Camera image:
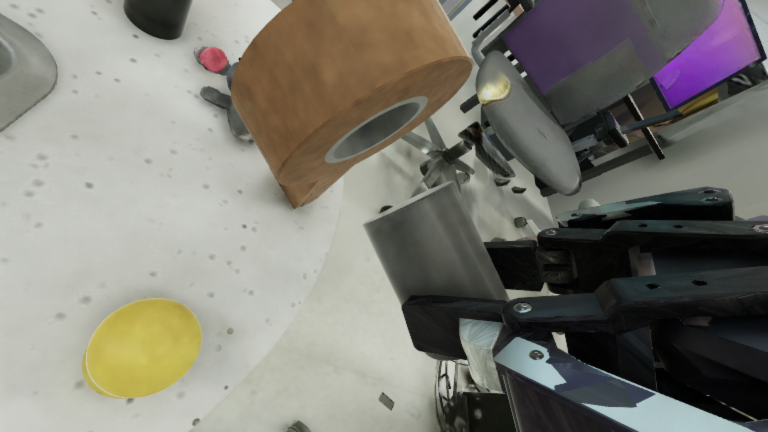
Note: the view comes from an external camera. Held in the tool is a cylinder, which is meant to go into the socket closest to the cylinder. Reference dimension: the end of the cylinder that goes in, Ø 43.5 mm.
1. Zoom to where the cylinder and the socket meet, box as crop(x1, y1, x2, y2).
crop(270, 0, 580, 310)
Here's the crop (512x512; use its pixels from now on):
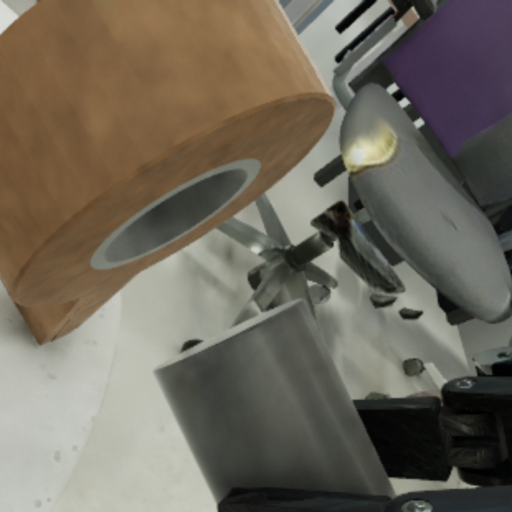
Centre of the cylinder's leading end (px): (226, 333)
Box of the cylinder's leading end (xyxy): [151, 297, 303, 370]
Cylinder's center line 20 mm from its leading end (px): (259, 402)
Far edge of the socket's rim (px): (183, 233)
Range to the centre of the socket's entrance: 14.5 cm
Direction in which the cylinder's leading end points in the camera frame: [-0.44, -0.90, -0.06]
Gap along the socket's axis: 34 mm
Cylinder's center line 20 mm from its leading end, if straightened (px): (264, 400)
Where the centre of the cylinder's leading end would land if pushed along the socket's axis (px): (161, 221)

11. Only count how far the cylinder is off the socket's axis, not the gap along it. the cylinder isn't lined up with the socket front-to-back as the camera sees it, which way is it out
forward, toward the camera

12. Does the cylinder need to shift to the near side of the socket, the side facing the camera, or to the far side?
far

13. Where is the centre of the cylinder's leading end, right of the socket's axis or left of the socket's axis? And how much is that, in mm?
4 mm left

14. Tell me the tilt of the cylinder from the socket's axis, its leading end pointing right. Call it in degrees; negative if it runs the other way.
4.5

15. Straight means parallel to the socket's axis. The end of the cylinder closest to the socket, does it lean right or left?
It leans right.

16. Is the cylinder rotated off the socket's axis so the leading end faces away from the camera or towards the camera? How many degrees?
1.9° towards
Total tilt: 4.9°
